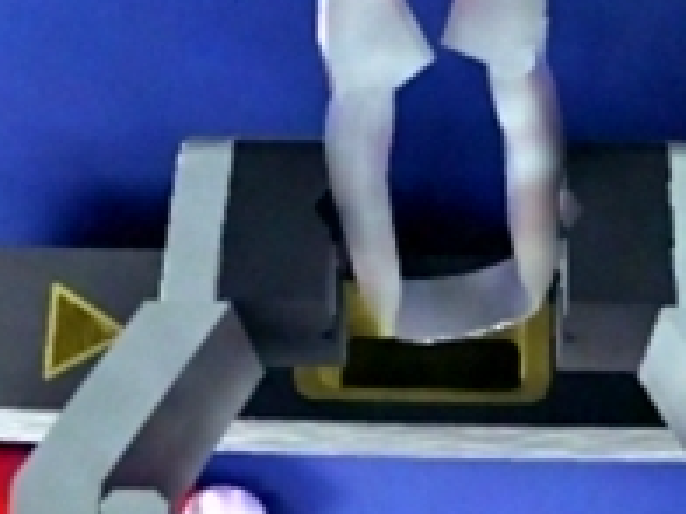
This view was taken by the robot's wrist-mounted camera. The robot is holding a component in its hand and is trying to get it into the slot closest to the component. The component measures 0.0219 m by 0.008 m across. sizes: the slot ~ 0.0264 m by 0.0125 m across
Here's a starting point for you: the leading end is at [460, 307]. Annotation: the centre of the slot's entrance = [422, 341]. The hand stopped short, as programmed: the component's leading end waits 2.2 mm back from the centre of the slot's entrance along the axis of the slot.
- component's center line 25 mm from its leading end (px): [454, 245]
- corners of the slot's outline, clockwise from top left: [322, 291], [526, 296], [525, 391], [317, 386]
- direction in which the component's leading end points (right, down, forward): [-0.05, 0.31, 0.95]
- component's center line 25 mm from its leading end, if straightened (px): [455, 248]
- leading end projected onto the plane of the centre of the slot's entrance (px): [460, 311]
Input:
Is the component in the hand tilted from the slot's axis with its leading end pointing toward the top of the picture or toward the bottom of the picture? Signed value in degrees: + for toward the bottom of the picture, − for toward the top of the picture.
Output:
1
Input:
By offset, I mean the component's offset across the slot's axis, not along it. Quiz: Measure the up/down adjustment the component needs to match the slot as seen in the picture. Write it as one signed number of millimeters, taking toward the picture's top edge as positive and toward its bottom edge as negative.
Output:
-4.0 mm
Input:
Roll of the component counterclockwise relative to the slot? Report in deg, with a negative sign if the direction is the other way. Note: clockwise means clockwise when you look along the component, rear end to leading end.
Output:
11
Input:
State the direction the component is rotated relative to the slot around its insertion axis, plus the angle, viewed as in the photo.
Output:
counterclockwise, 11°
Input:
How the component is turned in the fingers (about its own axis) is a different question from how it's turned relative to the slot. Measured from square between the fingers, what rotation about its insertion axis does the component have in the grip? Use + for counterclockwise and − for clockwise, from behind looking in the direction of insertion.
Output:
11°
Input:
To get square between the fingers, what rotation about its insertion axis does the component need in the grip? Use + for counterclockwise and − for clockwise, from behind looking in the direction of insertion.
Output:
-11°
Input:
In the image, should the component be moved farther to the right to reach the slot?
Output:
No
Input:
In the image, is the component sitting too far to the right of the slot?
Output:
Yes
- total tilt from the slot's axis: 1°
